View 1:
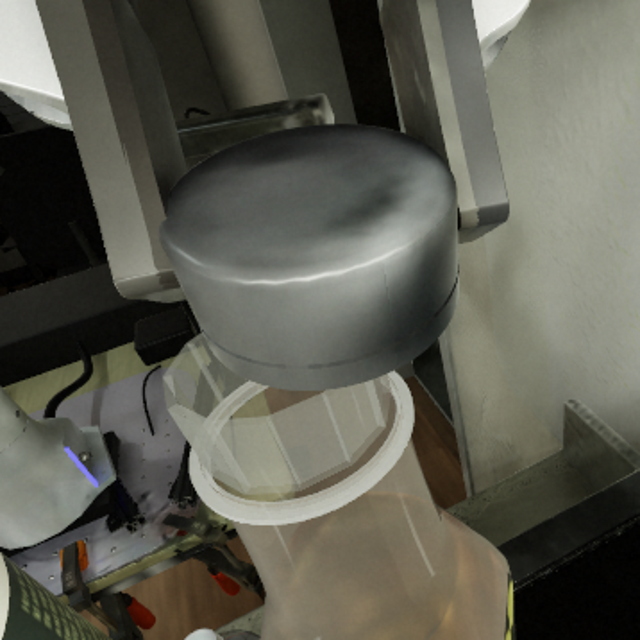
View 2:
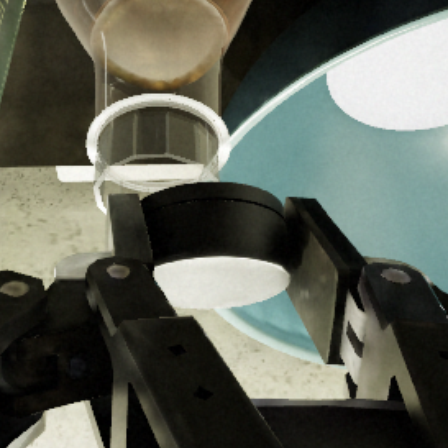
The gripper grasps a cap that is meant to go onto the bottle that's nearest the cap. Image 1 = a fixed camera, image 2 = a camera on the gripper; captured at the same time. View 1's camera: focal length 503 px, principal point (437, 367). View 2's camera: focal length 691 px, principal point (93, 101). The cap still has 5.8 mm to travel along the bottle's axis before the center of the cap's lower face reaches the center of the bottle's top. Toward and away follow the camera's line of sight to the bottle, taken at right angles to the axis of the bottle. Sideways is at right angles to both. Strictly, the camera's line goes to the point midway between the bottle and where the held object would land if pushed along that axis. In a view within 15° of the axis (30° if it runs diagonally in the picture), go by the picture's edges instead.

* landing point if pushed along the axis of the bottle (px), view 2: (203, 196)
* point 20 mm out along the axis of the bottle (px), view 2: (156, 262)
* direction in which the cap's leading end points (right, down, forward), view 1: [0.01, 0.67, 0.74]
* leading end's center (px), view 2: (204, 215)
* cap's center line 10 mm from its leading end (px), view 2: (208, 253)
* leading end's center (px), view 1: (334, 295)
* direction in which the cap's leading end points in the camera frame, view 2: [0.00, -0.82, 0.57]
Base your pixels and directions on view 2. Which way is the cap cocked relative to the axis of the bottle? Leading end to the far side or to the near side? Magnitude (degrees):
11.0° to the near side
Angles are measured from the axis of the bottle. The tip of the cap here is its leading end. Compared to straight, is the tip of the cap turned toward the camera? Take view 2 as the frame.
Yes
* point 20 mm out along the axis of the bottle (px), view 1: (217, 229)
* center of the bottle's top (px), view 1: (270, 350)
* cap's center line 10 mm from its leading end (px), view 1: (323, 239)
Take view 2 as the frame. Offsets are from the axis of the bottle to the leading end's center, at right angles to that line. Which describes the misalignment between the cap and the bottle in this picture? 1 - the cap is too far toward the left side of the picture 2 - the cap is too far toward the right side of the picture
2
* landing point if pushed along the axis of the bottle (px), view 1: (344, 326)
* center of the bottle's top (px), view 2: (156, 195)
